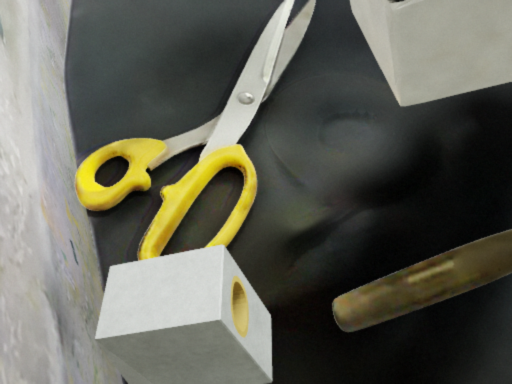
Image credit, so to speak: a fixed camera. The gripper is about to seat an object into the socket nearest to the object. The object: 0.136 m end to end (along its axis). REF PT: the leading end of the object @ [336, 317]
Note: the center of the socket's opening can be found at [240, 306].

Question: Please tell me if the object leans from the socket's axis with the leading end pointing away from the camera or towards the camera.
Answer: away

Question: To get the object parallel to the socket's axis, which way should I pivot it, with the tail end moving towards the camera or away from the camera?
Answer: away

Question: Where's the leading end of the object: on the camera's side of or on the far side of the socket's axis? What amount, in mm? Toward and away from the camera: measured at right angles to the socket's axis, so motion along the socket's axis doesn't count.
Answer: far side, 9 mm

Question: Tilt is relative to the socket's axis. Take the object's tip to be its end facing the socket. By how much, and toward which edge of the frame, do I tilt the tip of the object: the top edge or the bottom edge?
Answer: 12° toward the top edge

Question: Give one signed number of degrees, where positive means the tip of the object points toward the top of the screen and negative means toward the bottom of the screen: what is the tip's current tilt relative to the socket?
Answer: -12
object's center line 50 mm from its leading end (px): [482, 261]
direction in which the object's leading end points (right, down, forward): [-0.86, 0.42, 0.29]
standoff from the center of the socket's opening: 31 mm
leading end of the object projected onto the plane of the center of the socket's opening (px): [251, 330]
